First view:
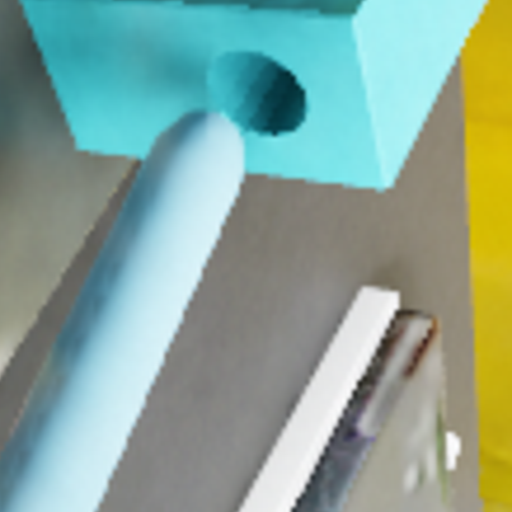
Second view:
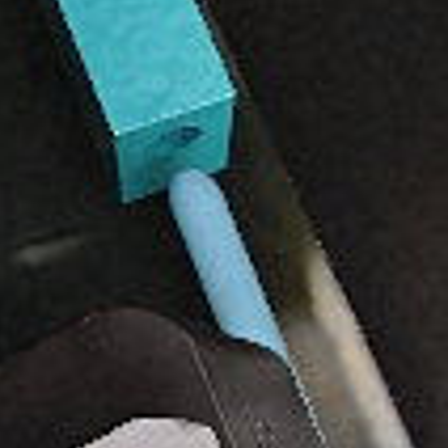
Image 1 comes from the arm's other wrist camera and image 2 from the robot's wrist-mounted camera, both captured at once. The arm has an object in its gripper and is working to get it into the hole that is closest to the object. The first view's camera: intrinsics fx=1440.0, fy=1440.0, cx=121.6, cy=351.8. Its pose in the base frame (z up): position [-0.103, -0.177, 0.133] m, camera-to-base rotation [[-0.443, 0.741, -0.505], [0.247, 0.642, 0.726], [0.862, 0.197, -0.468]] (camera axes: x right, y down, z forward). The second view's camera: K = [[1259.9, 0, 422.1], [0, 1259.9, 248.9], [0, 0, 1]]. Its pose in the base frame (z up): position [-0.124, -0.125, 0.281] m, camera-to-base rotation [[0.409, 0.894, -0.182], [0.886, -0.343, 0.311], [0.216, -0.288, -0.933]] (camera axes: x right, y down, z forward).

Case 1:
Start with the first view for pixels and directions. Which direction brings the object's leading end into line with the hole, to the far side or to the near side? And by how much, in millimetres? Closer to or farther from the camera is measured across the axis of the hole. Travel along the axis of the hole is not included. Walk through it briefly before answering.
The first view: leading end at (208, 137), hole at (256, 94)
The second view: leading end at (187, 179), hole at (172, 141)
Let g be the gap along the axis, d the offset away from the first view's camera, and s the offset to the right in the first view
s ≈ -1.8 mm
In the first view it looks 5.9 mm out along the axis: 0.75 g + 0.67 d + 0.01 s = 5.9
In the second view it looks -0.2 mm across the axis (right is positive): 0.72 d + 0.69 s = -0.2
Solving: g = 6.6 mm, d = 1.4 mm
Answer: Near side, 1.4 mm
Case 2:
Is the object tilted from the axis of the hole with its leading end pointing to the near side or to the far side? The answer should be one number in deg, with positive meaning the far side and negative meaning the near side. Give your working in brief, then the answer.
Leading end at (208, 137)
30 mm back along its center line: (98, 372)
If it were straight, that would be at (62, 372)
The difference has a component of 16.8 px to the near side
At about 5.72 px/mm, that's 16.8 / 5.72 = 2.9 mm
Its tail end leans asin(2.9 / 30) = 6° that way, so its leading end points to the far side
Answer: 6
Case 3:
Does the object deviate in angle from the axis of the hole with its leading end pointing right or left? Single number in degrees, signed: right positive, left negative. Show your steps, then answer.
Leading end at (208, 137)
30 mm back along its center line: (98, 372)
If it were straight, that would be at (62, 372)
The difference has a component of 30.5 px right
At about 11.88 px/mm, that's 30.5 / 11.88 = 2.6 mm
Its tail end leans asin(2.6 / 30) = 5° that way, so its leading end points left
Answer: -5
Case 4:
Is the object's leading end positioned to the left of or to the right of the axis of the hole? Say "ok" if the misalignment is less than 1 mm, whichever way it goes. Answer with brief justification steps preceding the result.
Leading end at (208, 137), hole at (256, 94)
Gap along the axis ≈ 6.6 mm
Pushed straight in, it lands at (236, 92)
Its miss has a component of 18.4 px left
Scale that way ≈ 10.27 px/mm
Offset = 18.4 / 10.27 = 1.8 mm
Answer: Left
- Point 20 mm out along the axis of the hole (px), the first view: (168, 238)
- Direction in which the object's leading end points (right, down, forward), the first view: [0.34, -0.74, 0.58]
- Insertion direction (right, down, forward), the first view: [0.44, -0.74, 0.50]
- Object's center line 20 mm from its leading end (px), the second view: (228, 279)
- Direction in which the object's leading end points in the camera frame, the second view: [-0.40, -0.86, 0.31]
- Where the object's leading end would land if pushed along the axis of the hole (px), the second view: (173, 145)
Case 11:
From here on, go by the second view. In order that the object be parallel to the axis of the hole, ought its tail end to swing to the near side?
No
